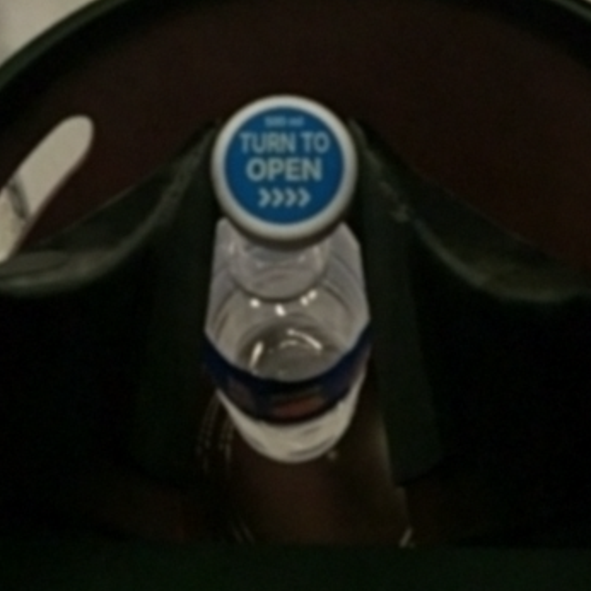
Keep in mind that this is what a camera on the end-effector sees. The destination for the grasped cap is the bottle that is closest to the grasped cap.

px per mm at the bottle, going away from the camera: 3.5
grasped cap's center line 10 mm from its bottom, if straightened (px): (283, 158)
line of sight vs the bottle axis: 25 degrees

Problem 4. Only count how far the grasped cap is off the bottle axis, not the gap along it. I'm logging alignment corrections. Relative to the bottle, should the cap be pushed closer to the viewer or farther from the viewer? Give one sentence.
It should be pushed farther from the viewer.

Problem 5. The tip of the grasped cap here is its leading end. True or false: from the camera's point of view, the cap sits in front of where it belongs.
True
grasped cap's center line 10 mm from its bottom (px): (284, 169)
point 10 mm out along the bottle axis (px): (272, 205)
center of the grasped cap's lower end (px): (285, 181)
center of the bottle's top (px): (274, 222)

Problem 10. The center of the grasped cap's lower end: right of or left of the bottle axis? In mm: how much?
right, 4 mm
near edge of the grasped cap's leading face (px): (293, 252)
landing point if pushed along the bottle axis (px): (289, 236)

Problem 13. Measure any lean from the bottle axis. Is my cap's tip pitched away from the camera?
Yes.

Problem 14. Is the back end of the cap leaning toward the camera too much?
Yes
